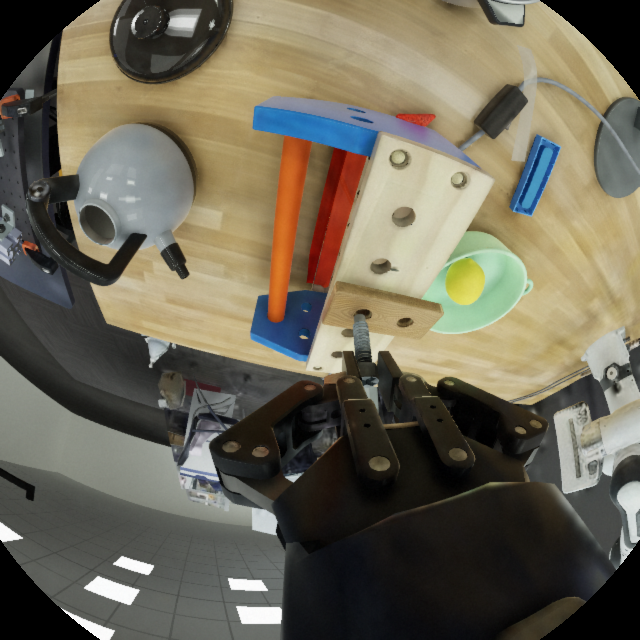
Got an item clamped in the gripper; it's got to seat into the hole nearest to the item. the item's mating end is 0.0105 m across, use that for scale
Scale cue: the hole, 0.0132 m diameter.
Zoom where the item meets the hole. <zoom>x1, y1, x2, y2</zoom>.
<zoom>300, 260, 400, 360</zoom>
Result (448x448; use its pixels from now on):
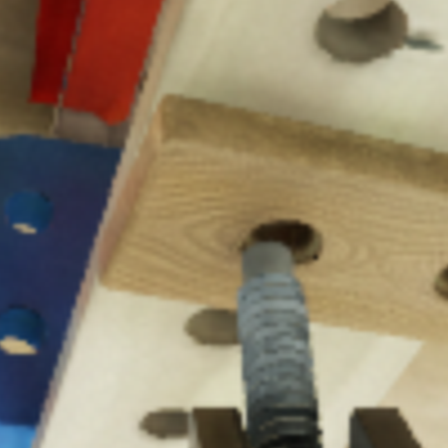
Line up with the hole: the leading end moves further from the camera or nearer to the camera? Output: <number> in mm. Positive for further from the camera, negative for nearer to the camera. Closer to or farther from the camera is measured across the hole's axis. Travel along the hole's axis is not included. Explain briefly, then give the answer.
Leading end at (266, 255), hole at (282, 247)
Gap along the axis ≈ 3.1 mm
Pushed straight in, it lands at (265, 240)
Its miss has a component of 7.7 px nearer to the camera
Scale that way ≈ 3.68 px/mm
Offset = 7.7 / 3.68 = 2.1 mm
=> 2.1
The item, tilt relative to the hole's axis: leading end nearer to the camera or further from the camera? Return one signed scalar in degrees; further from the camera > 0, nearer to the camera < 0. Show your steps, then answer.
If it were straight, the item would be seen about 53° from end-on
It's seen about 52° from end-on
Its rear end leans 53 - 52 = 1° nearer to the camera, so its leading end points further from the camera
=> 1
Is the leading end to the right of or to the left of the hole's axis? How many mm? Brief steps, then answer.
Leading end at (266, 255), hole at (282, 247)
Gap along the axis ≈ 3.1 mm
Pushed straight in, it lands at (265, 240)
Its miss has a component of 16.3 px to the left
Scale that way ≈ 6.01 px/mm
Offset = 16.3 / 6.01 = 2.7 mm
=> Left, 2.7 mm
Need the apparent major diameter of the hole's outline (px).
79 px
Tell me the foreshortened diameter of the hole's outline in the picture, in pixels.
48 px
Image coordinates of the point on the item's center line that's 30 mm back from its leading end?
(282, 413)
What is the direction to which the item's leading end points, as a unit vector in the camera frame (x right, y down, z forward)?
[0.01, -0.79, 0.61]
